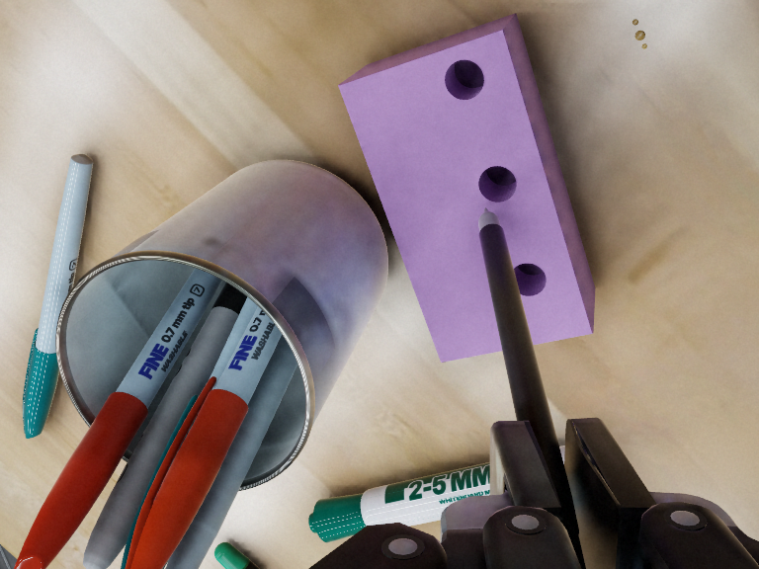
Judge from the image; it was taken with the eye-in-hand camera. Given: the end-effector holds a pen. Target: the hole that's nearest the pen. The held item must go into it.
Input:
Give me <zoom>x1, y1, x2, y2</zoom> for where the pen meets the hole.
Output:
<zoom>420, 140, 550, 270</zoom>
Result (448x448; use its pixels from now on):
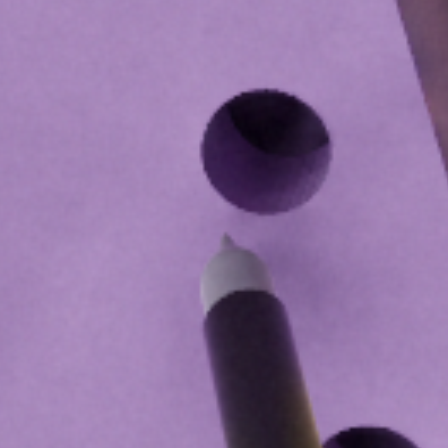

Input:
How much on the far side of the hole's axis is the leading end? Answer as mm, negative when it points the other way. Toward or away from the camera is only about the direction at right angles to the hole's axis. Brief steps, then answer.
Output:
Leading end at [225, 236], hole at [265, 152]
Gap along the axis ≈ 0.7 mm
Pushed straight in, it lands at [226, 233]
Its miss has a component of 89.9 px away from the camera
Scale that way ≈ 11.09 px/mm
Offset = 89.9 / 11.09 = 8.1 mm
Answer: +8.1

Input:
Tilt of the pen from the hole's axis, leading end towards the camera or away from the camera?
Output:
towards

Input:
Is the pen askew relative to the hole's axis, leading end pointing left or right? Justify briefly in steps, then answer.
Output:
Leading end at [225, 236]
30 mm back along its center line: [269, 427]
If it were straight, that would be at [172, 369]
The difference has a component of 112.4 px right
At about 12.99 px/mm, that's 112.4 / 12.99 = 8.7 mm
Its tail end leans asin(8.7 / 30) = 17° that way, so its leading end points left
Answer: left

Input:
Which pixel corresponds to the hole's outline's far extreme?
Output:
[243, 210]

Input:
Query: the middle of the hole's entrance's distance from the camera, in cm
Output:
24.3 cm

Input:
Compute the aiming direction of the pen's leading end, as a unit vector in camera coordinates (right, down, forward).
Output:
[-0.01, -0.57, 0.82]

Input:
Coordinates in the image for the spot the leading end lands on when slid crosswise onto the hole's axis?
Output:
[264, 155]
